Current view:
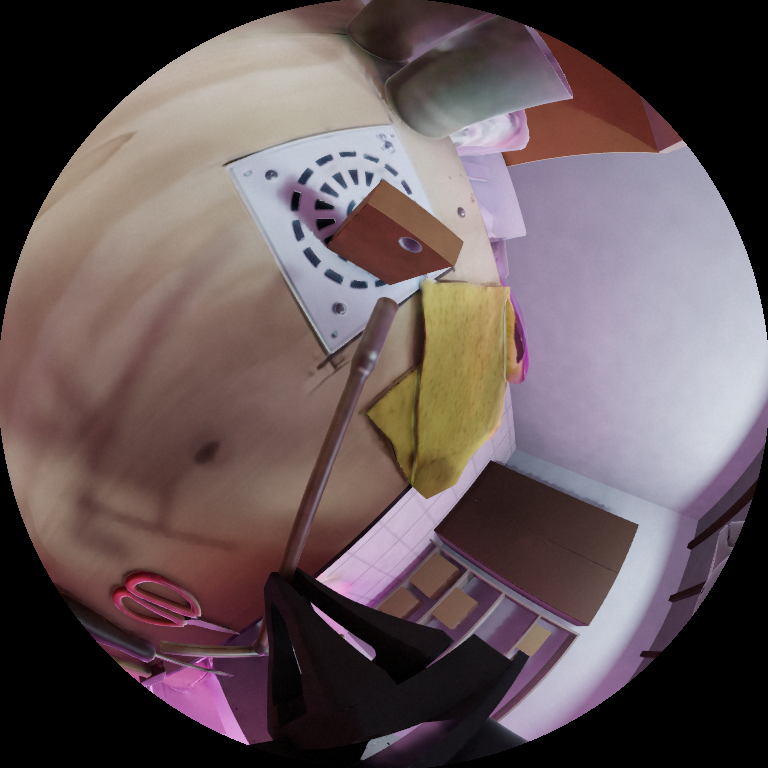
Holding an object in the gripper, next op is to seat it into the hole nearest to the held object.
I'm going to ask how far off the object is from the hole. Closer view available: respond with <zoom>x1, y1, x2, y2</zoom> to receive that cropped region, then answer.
<zoom>320, 230, 490, 400</zoom>
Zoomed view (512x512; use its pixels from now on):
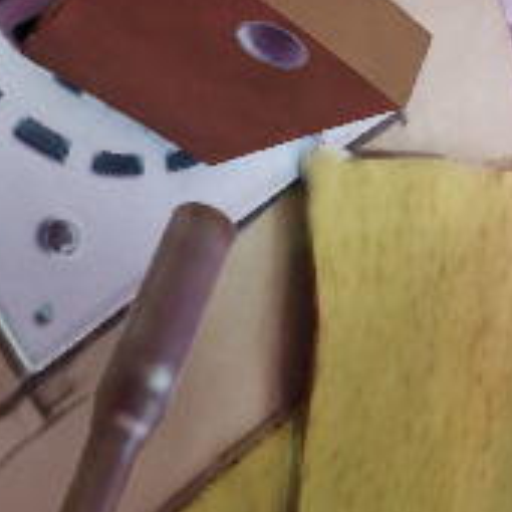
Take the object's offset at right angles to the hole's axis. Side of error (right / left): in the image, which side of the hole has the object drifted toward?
Right
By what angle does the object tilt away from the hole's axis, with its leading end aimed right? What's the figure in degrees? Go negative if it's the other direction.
-1
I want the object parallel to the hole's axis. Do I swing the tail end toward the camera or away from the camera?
away
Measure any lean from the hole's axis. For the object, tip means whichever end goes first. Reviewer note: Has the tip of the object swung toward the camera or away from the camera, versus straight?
The tip has swung 10° away from the camera.
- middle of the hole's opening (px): (271, 44)
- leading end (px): (206, 218)
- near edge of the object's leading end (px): (213, 203)
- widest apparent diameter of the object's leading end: 69 px
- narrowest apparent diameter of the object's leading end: 32 px
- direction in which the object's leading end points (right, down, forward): [0.35, -0.92, 0.19]
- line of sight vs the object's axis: 62°
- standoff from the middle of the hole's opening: 34.6 mm
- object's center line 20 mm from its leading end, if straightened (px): (157, 330)
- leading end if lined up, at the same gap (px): (193, 212)
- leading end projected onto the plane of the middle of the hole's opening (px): (283, 51)
